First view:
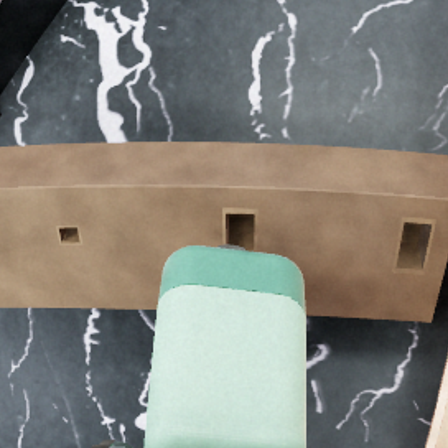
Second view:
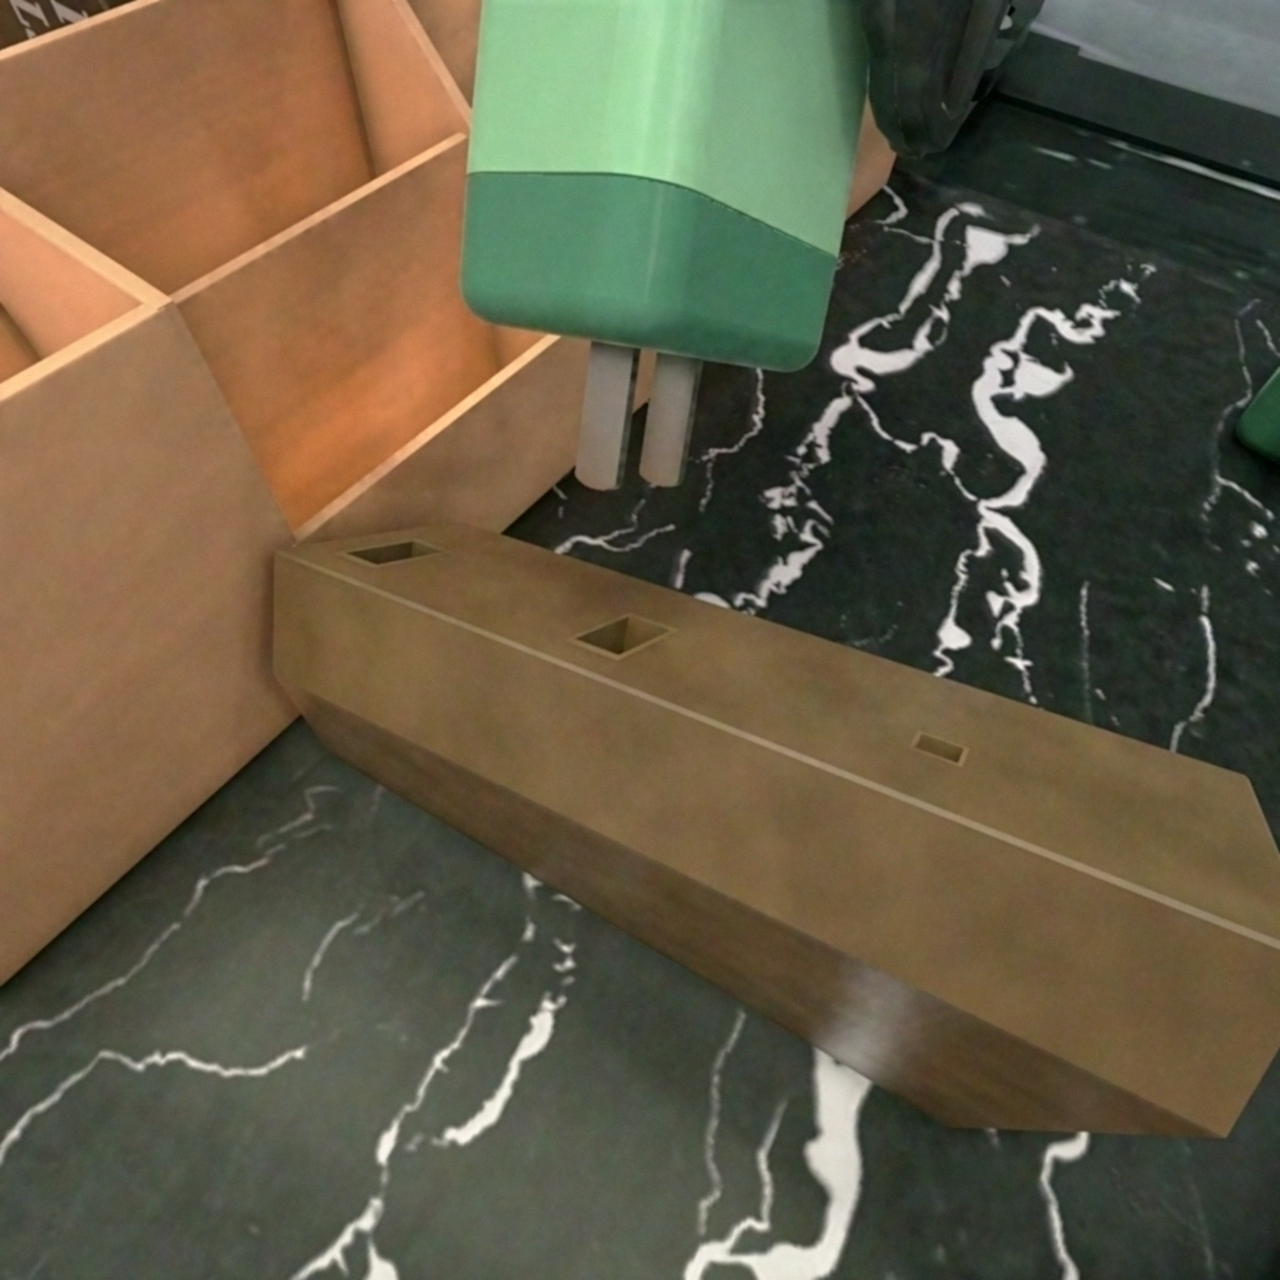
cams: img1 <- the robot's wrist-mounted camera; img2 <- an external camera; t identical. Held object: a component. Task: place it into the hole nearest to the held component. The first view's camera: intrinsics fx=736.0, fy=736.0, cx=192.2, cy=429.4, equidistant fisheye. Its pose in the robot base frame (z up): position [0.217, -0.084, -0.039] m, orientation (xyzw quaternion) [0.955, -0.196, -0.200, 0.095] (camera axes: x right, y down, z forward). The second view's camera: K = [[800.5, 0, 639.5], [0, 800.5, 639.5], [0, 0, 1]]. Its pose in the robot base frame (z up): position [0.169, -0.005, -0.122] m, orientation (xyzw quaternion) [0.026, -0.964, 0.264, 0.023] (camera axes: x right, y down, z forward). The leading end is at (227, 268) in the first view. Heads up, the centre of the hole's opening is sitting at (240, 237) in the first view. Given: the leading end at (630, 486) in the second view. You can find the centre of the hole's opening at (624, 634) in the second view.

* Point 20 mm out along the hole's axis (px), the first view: (236, 290)
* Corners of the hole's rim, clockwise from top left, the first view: (225, 213), (254, 214), (254, 260), (226, 259)
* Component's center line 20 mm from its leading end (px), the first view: (224, 332)
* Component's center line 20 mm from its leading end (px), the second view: (654, 313)
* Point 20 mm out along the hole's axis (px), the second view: (648, 496)
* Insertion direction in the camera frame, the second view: [-0.17, 0.92, 0.35]
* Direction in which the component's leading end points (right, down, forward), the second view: [-0.15, 0.93, 0.33]
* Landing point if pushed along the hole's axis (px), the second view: (602, 652)
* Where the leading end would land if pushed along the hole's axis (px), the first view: (233, 210)
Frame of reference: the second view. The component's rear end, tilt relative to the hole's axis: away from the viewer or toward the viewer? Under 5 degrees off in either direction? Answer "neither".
neither
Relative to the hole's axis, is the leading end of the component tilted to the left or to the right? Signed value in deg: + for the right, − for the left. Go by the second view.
+1
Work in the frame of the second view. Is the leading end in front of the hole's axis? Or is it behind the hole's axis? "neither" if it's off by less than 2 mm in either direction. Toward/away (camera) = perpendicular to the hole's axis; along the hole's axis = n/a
In front
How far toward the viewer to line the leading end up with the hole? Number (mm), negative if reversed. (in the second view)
-8.3
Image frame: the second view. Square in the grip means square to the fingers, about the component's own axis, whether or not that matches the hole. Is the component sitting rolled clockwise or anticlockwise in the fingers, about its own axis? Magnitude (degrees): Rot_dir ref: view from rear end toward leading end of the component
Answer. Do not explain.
6 degrees clockwise
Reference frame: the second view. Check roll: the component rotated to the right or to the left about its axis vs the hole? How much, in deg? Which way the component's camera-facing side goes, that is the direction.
8 degrees left
